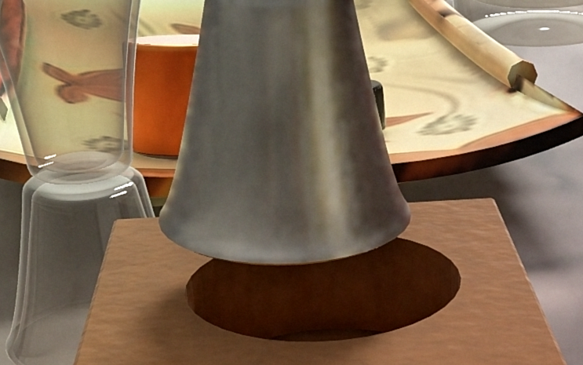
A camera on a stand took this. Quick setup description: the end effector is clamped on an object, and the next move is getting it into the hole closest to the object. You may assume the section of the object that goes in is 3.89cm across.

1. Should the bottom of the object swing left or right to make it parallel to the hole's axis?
right
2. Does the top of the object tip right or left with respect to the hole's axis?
right
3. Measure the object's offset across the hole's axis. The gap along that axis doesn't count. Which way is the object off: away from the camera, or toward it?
away
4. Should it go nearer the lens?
Yes
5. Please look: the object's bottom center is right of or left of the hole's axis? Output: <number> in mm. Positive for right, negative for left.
-5.3
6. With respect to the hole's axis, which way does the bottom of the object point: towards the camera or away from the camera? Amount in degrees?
0 degrees
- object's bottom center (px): (285, 218)
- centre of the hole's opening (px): (323, 281)
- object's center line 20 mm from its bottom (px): (281, 93)
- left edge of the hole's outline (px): (184, 289)
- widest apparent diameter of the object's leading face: 251 px
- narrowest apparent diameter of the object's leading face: 90 px
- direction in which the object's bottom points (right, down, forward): [0.00, 0.91, 0.42]
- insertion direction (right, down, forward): [0.03, 0.91, 0.42]
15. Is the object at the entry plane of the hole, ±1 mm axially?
no
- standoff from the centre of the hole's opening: 10.2 mm
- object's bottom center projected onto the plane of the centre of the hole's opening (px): (289, 278)
